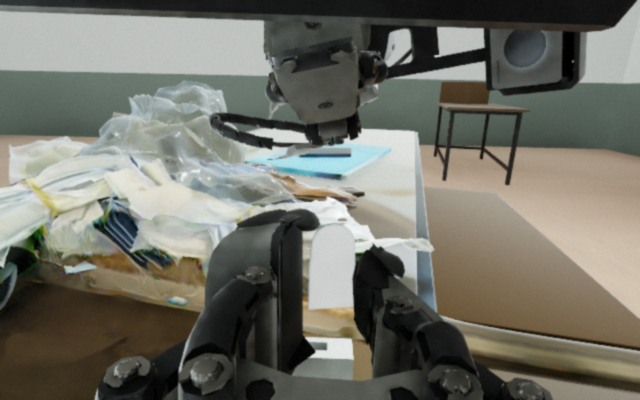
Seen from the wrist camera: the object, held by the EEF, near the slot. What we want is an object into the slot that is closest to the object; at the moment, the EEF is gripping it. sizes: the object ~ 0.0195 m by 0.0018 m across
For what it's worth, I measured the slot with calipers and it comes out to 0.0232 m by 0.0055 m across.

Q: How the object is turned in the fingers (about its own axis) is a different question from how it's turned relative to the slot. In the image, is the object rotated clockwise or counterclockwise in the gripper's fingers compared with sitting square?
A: counterclockwise
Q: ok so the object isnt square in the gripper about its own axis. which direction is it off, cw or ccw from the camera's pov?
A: ccw
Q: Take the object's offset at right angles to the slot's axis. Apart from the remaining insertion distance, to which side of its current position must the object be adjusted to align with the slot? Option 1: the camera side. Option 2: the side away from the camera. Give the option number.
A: 2
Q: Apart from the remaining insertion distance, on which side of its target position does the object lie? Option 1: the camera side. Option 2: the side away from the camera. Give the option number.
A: 1
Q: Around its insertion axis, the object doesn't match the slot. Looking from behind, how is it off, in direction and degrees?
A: Counter-clockwise by 11°
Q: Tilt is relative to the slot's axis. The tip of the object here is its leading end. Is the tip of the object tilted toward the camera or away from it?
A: toward
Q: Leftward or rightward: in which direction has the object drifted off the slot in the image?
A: Rightward
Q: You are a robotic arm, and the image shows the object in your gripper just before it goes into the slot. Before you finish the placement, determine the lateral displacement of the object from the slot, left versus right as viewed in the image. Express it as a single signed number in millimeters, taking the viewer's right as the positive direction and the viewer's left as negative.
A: +12.1 mm
